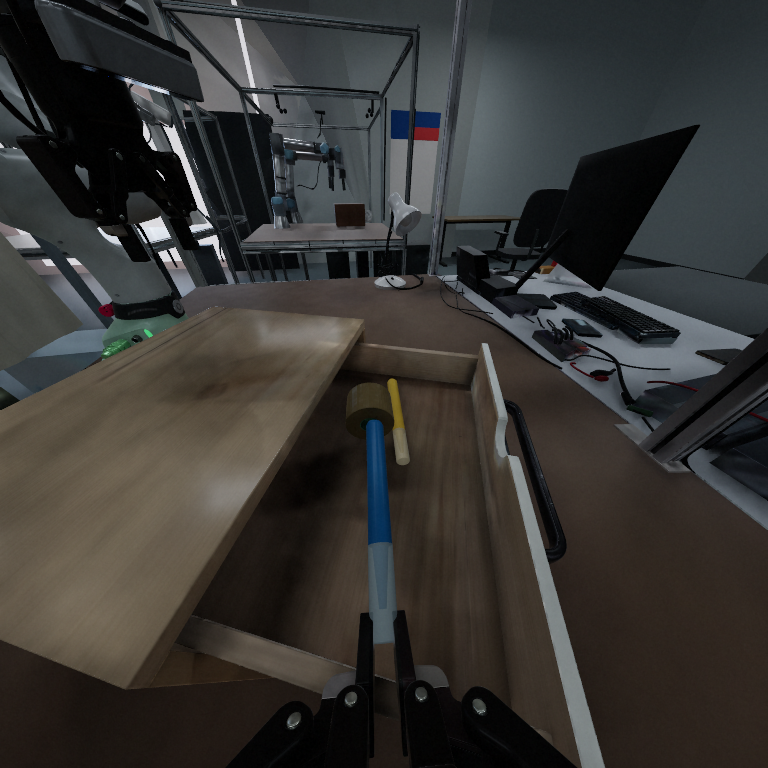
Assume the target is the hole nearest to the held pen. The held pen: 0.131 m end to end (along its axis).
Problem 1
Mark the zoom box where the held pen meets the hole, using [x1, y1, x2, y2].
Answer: [340, 380, 450, 490]
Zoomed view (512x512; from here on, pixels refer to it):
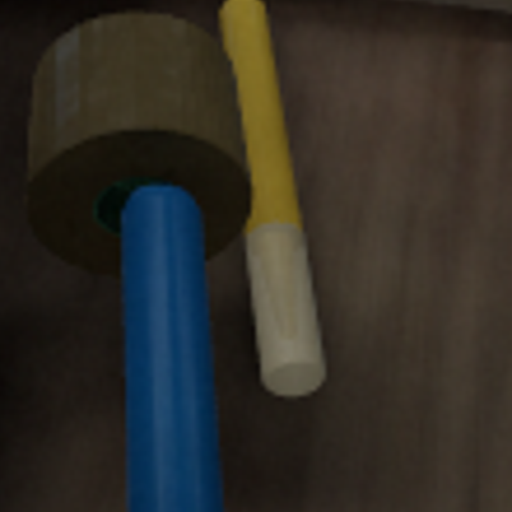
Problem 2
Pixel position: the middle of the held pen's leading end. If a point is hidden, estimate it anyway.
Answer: [160, 201]
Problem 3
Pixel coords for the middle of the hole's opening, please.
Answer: [140, 208]
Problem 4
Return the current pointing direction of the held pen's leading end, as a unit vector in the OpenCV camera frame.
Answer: [-0.06, -0.69, 0.72]
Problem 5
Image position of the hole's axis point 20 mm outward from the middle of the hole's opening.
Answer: [144, 289]
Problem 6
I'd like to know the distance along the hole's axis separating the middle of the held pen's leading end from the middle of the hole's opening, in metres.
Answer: 0.0092
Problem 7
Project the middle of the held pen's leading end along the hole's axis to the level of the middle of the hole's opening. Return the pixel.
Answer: [157, 166]
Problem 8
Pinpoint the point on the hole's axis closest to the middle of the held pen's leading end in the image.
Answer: [142, 244]
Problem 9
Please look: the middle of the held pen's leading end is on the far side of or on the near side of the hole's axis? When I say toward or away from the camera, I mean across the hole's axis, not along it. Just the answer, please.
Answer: Near side
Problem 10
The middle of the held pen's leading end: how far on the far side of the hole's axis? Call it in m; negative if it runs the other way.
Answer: -0.0122
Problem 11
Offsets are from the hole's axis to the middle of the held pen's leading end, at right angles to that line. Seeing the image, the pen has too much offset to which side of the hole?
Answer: The right
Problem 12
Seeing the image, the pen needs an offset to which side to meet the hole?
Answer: The left
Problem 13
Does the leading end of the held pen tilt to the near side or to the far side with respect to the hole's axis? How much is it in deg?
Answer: 5° to the near side
